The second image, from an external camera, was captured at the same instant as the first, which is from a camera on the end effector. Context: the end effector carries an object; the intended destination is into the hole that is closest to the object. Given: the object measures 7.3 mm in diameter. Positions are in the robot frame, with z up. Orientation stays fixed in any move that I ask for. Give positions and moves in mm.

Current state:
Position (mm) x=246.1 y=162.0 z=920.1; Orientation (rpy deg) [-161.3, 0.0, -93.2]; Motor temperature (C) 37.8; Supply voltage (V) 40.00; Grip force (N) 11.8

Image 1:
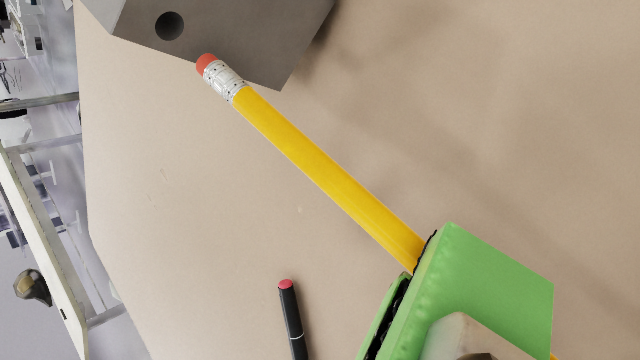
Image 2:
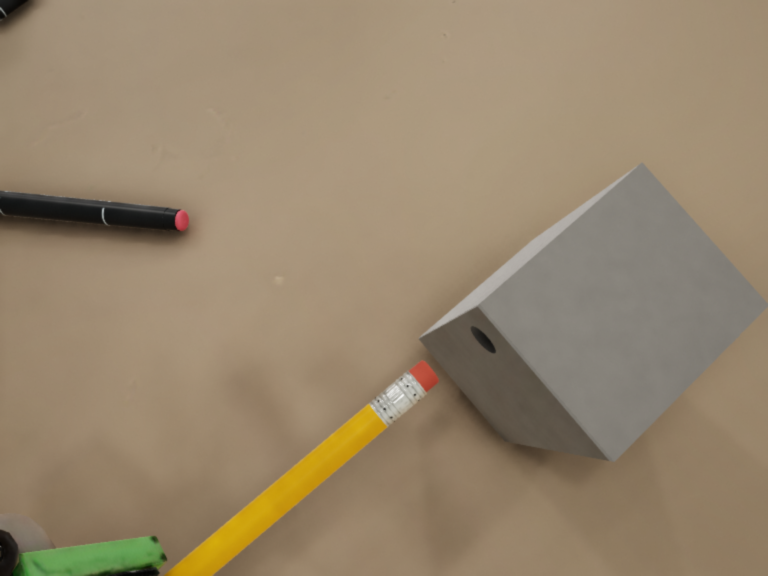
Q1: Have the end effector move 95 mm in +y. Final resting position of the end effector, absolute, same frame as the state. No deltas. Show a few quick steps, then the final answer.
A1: Now at x=246.1 y=162.0 z=920.1
Move by x=0.0 y=95.0 z=0.0
x: 246.1 + 0.0 = 246.1
y: 162.0 + 95.0 = 257.0
z: 920.1 + 0.0 = 920.1
=> x=246.1 y=257.0 z=920.1
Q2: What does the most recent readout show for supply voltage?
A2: 40.00 V
